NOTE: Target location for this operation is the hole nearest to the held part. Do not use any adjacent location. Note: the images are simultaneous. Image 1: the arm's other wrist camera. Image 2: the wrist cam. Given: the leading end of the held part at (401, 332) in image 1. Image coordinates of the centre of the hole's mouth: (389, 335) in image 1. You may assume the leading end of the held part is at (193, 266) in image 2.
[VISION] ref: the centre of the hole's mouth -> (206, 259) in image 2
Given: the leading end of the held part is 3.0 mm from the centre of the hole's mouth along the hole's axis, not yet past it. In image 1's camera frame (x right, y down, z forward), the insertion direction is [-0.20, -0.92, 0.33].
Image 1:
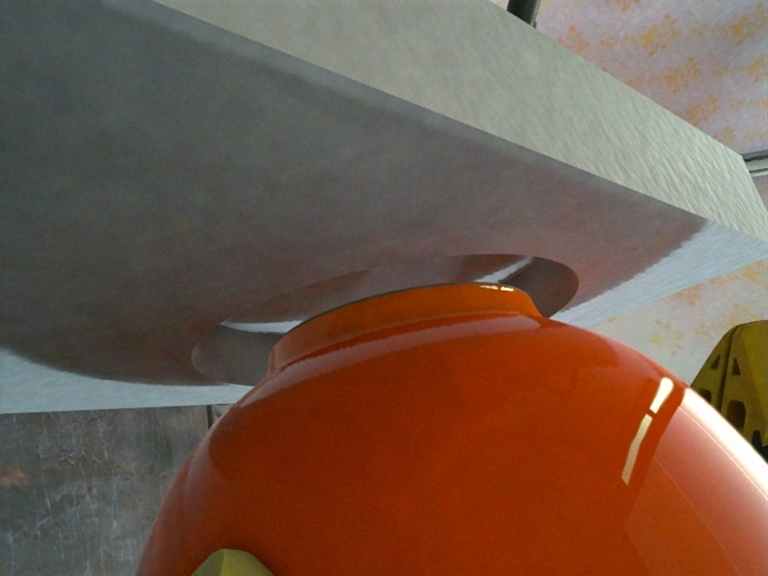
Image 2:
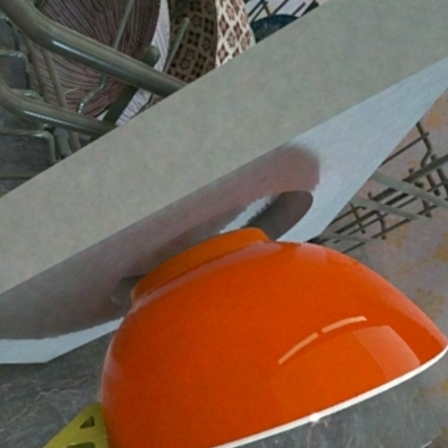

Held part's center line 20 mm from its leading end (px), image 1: (422, 429)
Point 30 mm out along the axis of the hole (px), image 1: (417, 471)
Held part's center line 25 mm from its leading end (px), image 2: (219, 325)
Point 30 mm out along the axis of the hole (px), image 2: (236, 325)
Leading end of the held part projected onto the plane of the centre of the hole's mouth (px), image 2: (190, 259)
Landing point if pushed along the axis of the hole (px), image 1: (398, 318)

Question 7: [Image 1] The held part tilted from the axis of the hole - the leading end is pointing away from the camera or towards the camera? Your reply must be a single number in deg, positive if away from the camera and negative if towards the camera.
1

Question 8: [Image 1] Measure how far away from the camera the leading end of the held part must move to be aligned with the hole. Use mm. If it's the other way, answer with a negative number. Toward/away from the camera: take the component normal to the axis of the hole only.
11.5

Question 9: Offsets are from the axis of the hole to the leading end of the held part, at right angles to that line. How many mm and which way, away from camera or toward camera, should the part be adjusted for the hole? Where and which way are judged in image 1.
11.5 mm away from the camera.

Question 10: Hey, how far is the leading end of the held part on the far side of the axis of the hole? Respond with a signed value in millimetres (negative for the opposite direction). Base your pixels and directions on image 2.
-10.5

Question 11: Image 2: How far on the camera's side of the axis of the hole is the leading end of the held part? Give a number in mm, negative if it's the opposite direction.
10.5
